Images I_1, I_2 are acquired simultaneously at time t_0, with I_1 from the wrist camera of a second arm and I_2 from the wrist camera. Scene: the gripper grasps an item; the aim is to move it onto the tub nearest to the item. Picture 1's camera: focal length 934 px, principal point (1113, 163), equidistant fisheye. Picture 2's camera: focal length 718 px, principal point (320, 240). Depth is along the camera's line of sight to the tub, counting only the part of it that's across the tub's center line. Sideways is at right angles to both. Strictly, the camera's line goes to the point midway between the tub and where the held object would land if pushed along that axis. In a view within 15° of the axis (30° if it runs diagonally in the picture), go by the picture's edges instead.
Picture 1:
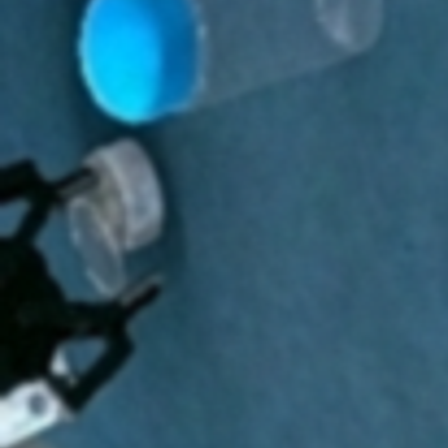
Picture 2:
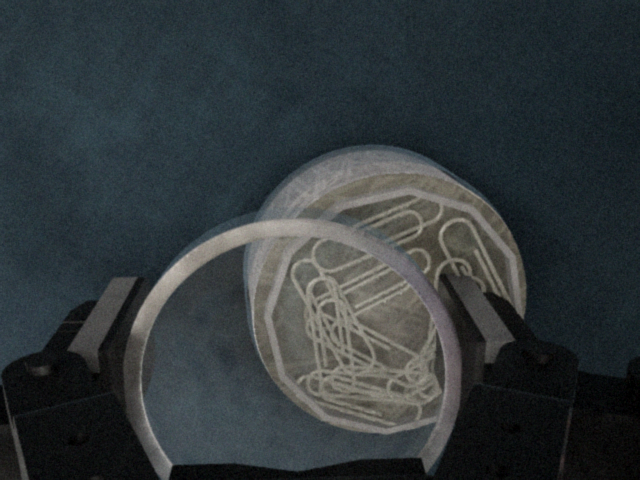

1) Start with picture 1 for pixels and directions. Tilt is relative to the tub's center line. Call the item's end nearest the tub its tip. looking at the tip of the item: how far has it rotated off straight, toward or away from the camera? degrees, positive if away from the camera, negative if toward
-2°
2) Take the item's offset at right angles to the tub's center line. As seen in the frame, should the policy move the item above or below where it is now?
Above
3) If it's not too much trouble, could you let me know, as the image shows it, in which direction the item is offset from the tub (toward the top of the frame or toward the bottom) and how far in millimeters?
Toward the bottom of the frame, 19.8 mm
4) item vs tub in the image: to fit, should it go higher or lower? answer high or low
high
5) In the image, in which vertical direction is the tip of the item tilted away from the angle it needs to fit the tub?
Up
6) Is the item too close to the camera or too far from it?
Too close
